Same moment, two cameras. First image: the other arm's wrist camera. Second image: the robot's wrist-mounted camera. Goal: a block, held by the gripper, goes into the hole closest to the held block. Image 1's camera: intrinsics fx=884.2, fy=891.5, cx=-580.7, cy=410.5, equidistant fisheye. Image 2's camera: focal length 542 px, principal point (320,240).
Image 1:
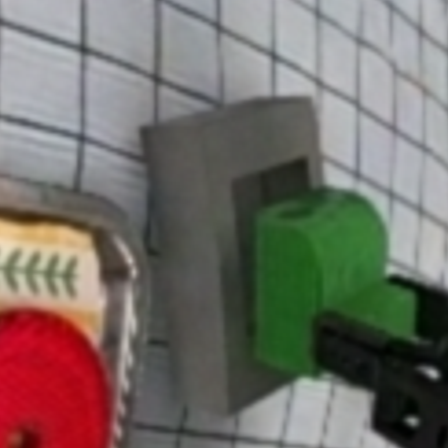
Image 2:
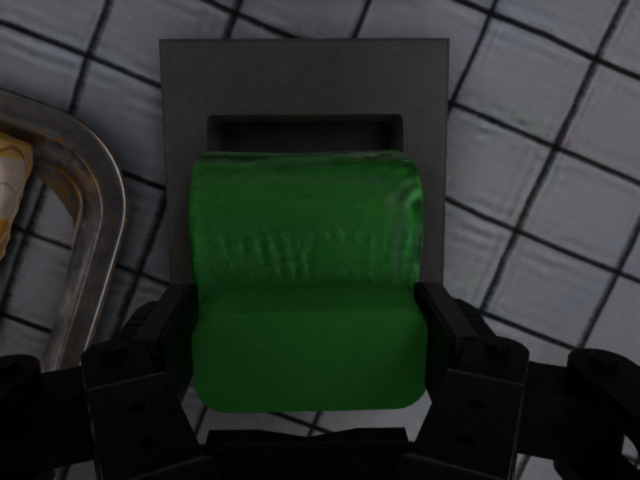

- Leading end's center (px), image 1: (291,270)
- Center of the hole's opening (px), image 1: (279,244)
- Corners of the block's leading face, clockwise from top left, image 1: (253,211), (324,184), (322,321), (252,359)
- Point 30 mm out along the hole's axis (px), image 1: (330,250)
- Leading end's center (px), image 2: (303,244)
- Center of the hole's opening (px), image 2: (305,212)
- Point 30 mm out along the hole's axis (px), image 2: (304,221)
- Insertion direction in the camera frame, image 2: [-0.02, -0.14, 0.99]
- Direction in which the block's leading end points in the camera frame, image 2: [-0.03, -0.27, 0.96]
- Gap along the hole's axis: 6 mm
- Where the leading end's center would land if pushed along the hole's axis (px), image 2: (303,241)
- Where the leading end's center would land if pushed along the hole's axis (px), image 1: (281,268)

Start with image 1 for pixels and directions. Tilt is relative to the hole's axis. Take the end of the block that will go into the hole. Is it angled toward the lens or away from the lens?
Toward the lens

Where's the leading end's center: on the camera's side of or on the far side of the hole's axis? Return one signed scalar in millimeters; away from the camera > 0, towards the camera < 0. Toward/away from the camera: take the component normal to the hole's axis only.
2

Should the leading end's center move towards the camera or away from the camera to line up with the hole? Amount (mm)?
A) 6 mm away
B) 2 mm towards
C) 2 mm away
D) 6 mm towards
B

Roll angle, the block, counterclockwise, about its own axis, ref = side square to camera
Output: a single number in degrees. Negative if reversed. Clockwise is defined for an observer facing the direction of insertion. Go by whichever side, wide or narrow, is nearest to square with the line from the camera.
21

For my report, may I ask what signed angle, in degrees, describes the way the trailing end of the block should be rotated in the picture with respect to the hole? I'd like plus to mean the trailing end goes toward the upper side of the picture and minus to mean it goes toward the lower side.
+7°

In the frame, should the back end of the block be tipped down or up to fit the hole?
up

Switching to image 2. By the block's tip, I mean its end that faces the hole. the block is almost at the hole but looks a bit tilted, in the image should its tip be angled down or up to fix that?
its tip should be angled down.
